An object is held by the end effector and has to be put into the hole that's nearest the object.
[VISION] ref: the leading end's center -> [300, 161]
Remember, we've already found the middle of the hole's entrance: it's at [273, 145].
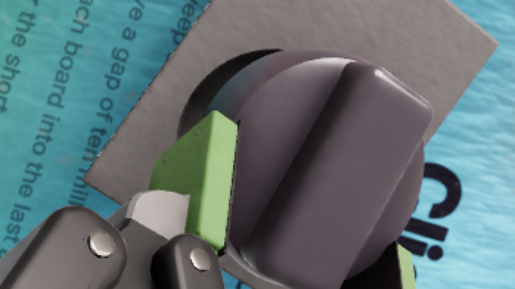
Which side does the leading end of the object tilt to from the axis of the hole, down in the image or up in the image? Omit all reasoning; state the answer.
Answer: up
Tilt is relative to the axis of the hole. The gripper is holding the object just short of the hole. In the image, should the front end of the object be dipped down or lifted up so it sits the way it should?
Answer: down
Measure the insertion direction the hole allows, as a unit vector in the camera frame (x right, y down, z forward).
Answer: [-0.20, -0.13, 0.97]
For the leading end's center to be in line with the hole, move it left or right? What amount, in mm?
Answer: left, 2.0 mm
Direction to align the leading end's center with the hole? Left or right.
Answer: left
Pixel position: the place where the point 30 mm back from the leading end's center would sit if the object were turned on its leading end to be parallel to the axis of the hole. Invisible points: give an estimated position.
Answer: [323, 186]
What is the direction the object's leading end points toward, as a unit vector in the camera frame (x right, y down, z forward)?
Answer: [-0.45, -0.15, 0.88]
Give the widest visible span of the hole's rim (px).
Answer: 192 px
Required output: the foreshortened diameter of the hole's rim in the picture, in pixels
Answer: 186 px
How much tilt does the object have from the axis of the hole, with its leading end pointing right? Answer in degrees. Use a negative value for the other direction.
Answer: -15
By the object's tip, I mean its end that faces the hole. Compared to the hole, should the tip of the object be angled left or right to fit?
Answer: Right.
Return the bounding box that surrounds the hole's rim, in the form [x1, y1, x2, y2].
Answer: [176, 49, 365, 237]
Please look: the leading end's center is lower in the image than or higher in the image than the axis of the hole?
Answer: higher
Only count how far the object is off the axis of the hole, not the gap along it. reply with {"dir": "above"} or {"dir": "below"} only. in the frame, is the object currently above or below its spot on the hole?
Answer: {"dir": "above"}
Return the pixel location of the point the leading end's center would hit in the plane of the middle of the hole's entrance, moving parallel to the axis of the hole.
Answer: [279, 139]
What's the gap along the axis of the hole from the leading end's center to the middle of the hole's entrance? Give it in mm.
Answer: Can't tell exactly from nearly end-on: roughly 23 to 46 mm. A side view would settle it.
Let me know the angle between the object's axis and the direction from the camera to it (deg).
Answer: 28°
